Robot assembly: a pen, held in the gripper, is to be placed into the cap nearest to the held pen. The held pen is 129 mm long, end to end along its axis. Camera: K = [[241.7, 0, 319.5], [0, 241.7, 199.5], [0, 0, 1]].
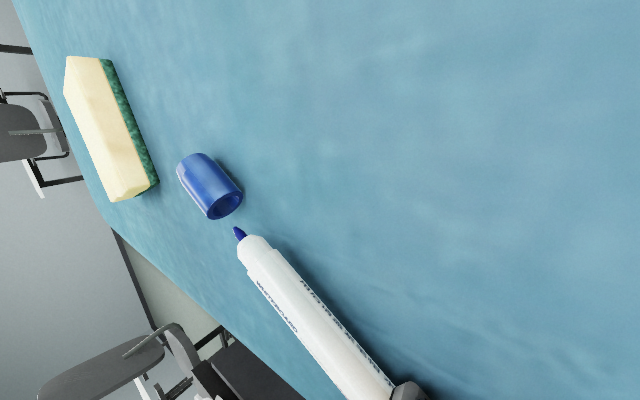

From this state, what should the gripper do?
Shift the pen 3.1 mm right. Then slide it straight in.
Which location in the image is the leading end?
(234, 227)
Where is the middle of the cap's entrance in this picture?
(226, 206)
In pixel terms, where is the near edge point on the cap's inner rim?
(221, 200)
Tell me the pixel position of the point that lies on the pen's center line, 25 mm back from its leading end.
(269, 270)
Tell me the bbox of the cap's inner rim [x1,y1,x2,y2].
[212, 195, 238, 216]
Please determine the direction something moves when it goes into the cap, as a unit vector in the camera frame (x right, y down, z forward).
[-0.67, -0.70, 0.25]
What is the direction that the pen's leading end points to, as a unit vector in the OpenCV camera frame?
[-0.68, -0.69, 0.25]
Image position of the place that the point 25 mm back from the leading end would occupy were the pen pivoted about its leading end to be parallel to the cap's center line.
(268, 270)
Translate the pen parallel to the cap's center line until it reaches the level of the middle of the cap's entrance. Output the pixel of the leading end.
(219, 208)
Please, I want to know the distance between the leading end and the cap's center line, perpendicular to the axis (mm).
3.7 mm
